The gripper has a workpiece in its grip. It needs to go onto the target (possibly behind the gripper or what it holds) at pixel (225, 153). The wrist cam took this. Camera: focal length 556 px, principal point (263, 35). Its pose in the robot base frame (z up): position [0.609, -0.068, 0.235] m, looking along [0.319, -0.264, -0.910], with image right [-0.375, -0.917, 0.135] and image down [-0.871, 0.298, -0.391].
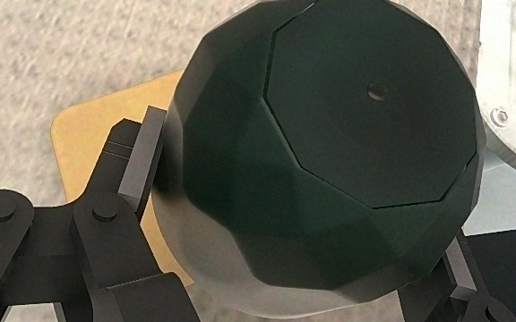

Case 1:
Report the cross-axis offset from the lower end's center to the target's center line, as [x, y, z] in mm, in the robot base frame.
[17.8, 7.4, 0.0]
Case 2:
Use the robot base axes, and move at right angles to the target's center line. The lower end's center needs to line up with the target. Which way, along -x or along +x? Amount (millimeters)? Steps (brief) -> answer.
Move right ≈ -13.6 mm, along [-0.38, -0.93, 0.00]
Move down in the image ≈ -13.6 mm, along [-0.93, 0.38, 0.00]
x: -13.6 × -0.38 + -13.6 × -0.93 = 17.8 mm
Answer: 17.8 mm +x
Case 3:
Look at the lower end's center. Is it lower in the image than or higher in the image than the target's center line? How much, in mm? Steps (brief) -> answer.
Lower end at (279, 176), target at (225, 153)
Gap along the axis ≈ 37.0 mm
Pushed straight on, it lands at (262, 192)
Its miss has a component of 38.2 px down in the image
Scale that way ≈ 2.8 px/mm
Offset = 38.2 / 2.8 = 13.6 mm
Answer: 13.6 mm lower
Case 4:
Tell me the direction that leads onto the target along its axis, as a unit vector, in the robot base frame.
[0.00, 0.00, -1.00]
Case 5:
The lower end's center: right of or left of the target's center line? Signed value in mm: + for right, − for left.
13.6
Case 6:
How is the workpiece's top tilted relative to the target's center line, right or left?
right
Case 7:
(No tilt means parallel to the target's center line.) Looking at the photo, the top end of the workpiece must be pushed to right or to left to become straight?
left
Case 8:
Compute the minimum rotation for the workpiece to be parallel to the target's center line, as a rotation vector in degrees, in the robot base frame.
[-9, -2, 0]
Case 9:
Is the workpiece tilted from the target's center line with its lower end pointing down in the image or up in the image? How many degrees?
6° down
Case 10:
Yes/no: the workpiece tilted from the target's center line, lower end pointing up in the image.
no
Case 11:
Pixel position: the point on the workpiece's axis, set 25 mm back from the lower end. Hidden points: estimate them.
(306, 151)
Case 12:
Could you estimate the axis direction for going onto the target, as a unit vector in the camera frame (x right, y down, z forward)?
[-0.13, 0.39, 0.91]
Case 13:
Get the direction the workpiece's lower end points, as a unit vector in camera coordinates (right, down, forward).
[-0.26, 0.47, 0.84]
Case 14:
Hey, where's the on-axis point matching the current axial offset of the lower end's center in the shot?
(234, 129)
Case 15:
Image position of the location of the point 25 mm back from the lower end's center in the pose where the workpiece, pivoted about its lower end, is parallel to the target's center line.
(294, 160)
